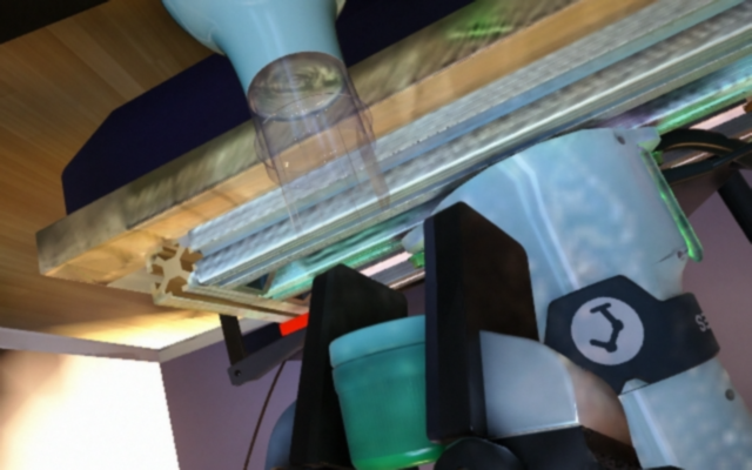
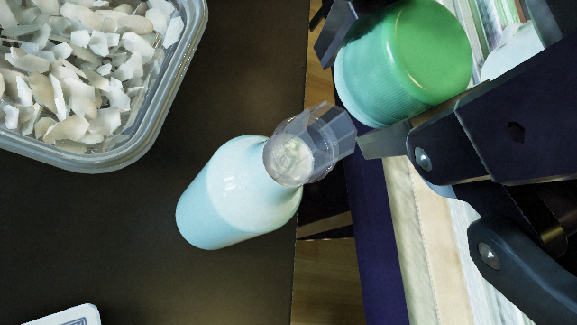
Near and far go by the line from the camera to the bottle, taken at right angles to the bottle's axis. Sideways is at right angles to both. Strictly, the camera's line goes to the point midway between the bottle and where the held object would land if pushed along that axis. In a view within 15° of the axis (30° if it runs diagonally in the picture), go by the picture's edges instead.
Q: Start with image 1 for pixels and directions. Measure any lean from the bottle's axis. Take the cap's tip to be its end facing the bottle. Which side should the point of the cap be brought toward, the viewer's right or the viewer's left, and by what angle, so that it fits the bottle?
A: The viewer's left, 8°

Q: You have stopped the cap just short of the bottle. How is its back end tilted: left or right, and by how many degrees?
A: Left, 8°

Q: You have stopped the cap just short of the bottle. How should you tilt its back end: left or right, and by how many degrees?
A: Right, 8°

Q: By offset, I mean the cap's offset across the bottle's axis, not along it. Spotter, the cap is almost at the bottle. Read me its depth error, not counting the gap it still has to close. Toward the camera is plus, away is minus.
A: +2 mm

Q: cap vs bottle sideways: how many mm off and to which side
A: 3 mm, right

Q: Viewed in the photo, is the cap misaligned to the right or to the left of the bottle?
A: Right

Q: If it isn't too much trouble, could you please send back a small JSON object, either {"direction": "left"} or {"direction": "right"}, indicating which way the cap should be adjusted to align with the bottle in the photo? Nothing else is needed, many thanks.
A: {"direction": "left"}
